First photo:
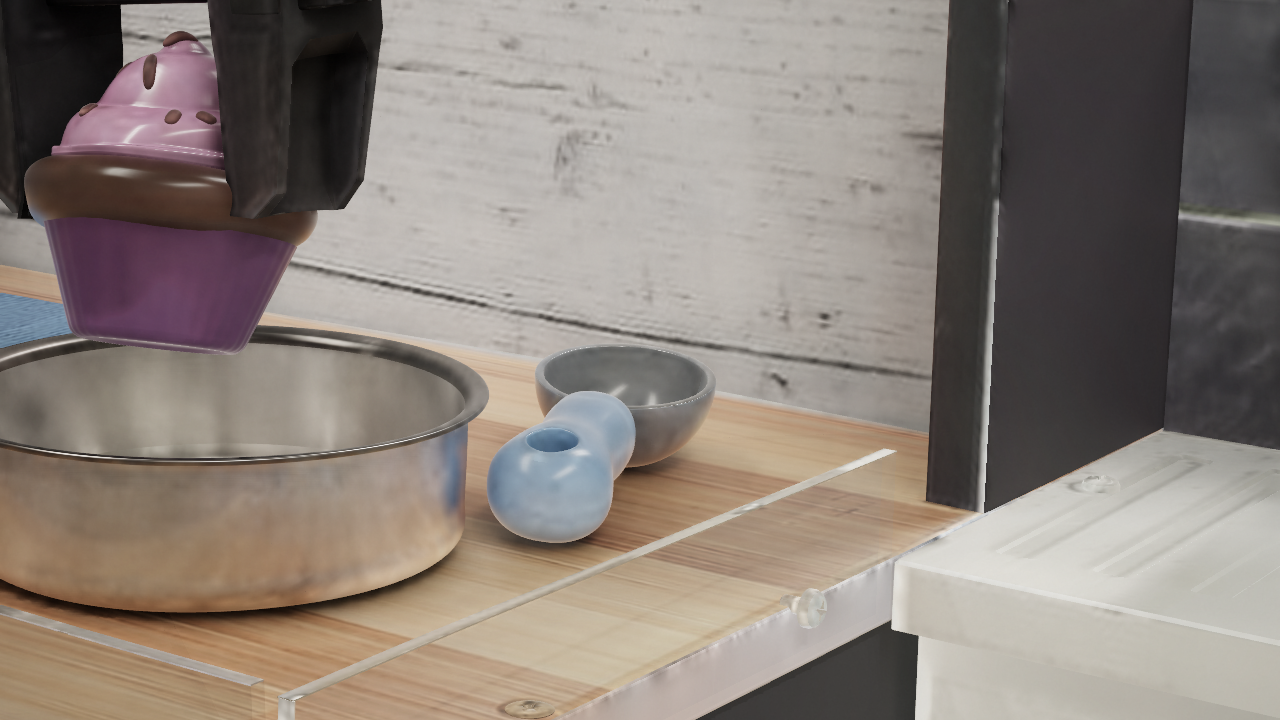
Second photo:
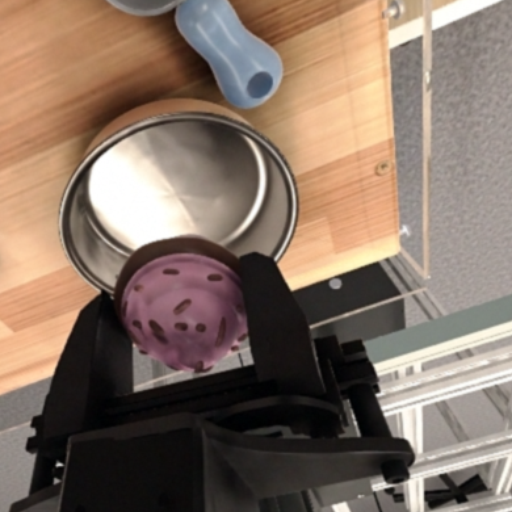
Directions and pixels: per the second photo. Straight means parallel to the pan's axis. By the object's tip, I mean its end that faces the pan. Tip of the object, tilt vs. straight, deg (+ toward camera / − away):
-15°

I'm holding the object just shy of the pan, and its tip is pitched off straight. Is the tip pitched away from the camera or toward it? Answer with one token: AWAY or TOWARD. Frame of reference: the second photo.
AWAY

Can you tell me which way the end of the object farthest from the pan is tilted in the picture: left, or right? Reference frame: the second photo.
Left

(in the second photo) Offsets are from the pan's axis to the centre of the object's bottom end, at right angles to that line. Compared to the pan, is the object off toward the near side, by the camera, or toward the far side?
Toward the far side, 12 mm.

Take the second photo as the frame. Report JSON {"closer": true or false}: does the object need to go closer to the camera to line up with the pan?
{"closer": true}

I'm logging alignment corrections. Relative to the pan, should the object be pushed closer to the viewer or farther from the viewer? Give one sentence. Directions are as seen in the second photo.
It should be pushed closer to the viewer.
